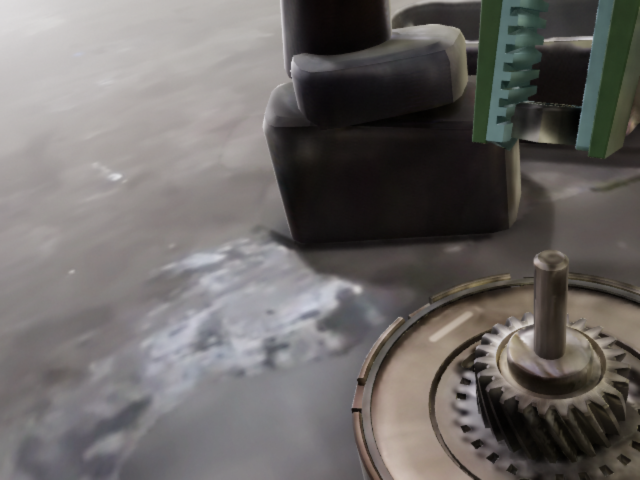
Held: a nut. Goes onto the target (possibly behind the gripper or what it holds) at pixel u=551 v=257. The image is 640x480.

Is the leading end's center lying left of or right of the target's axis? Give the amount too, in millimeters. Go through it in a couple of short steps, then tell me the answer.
Leading end at [548, 139], target at [551, 257]
Gap along the axis ≈ 35.5 mm
Pushed straight on, it lands at [546, 256]
Its miss has a component of 4.3 px left
Scale that way ≈ 3.9 px/mm
Offset = 4.3 / 3.9 = 1.1 mm
=> Left, 1.1 mm
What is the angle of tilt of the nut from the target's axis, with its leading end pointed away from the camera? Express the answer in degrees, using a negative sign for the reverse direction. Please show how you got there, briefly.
If it were straight, the nut would be seen about 62° from end-on
It's seen about 85° from end-on
Its back end leans 85 - 62 = 23° farther from the camera, so its leading end points closer to the camera
=> -23
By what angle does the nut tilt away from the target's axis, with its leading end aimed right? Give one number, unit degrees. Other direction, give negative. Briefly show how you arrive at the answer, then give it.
Leading end at [548, 139]
10 mm back along its center line: [555, 97]
If it were straight, that would be at [549, 101]
The difference has a component of 6.1 px right
At about 4.48 px/mm, that's 6.1 / 4.48 = 1.4 mm
Its back end leans asin(1.4 / 10) = 8° that way, so its leading end points left
=> -8
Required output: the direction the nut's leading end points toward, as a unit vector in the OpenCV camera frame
[-0.07, 0.96, 0.26]
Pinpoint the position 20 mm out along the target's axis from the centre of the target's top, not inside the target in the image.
[552, 194]
